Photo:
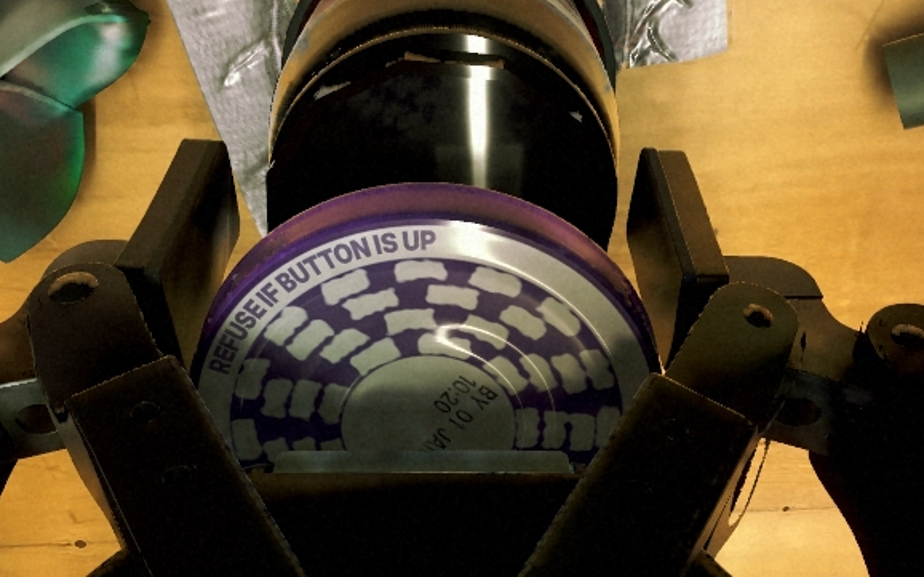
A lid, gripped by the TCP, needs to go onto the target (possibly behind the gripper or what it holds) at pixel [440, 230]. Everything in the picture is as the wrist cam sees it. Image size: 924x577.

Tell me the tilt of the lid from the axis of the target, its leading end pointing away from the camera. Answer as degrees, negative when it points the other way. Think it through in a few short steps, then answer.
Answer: If it were straight, the lid would be seen about 39° from end-on
It's seen about 35° from end-on
Its tail end leans 39 - 35 = 4° towards the camera, so its leading end points away from the camera
=> +4

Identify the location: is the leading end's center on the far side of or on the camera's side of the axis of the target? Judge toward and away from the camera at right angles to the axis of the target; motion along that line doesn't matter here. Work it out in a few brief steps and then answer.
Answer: Leading end at (430,395), target at (440,230)
Gap along the axis ≈ 29.4 mm
Pushed straight on, it lands at (436,289)
Its miss has a component of 59.0 px away from the camera
Scale that way ≈ 5.01 px/mm
Offset = 59.0 / 5.01 = 11.8 mm
=> Far side

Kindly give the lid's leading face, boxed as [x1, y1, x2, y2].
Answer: [197, 182, 658, 564]

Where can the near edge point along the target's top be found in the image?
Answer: (448,58)

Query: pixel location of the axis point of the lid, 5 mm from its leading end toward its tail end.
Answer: (429,416)

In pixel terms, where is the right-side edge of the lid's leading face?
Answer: (656,404)

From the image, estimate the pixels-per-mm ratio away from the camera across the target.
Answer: 5.2

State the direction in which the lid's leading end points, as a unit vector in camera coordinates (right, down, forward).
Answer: [-0.03, -0.43, 0.90]

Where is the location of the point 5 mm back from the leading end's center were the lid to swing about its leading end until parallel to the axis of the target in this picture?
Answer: (429,417)

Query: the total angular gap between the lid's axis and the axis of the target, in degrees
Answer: 4 degrees
